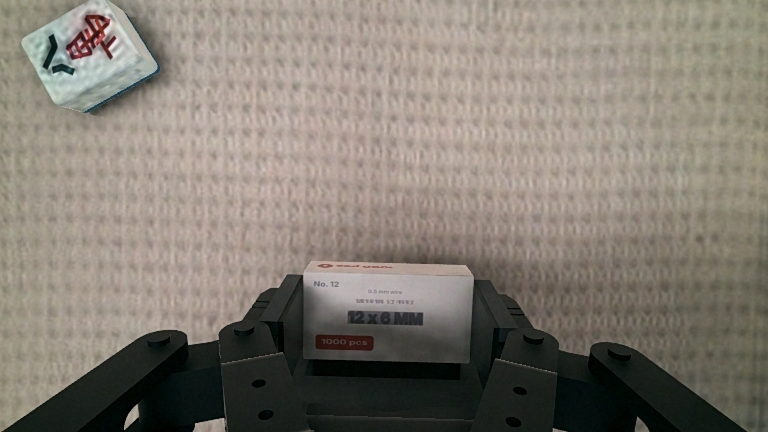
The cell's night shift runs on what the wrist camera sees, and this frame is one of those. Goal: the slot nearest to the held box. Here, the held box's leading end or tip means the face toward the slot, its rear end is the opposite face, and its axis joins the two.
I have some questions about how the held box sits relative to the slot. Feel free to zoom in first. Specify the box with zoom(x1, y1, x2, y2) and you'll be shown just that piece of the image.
zoom(250, 152, 530, 432)
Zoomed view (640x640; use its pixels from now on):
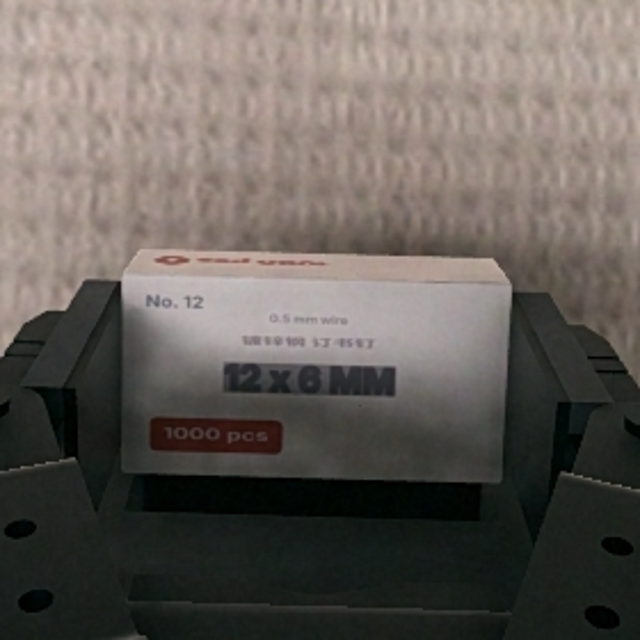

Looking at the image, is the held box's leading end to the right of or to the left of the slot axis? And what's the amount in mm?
left, 0.2 mm

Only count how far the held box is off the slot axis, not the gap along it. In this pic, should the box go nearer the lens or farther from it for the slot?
Farther

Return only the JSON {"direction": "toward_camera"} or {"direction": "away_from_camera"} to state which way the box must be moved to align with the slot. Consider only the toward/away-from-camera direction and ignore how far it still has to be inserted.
{"direction": "away_from_camera"}

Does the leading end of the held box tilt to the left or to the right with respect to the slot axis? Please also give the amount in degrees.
0°

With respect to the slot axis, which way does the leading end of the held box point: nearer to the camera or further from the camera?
nearer

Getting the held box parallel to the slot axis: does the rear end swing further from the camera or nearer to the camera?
nearer
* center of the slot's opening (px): [312, 484]
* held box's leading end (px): [311, 456]
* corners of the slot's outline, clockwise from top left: [141, 449], [483, 459], [500, 521], [123, 510]
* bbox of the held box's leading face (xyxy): [120, 431, 502, 485]
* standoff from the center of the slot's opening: 7.2 mm
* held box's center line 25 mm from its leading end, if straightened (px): [315, 306]
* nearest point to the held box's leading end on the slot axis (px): [313, 444]
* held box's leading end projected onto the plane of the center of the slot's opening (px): [310, 497]
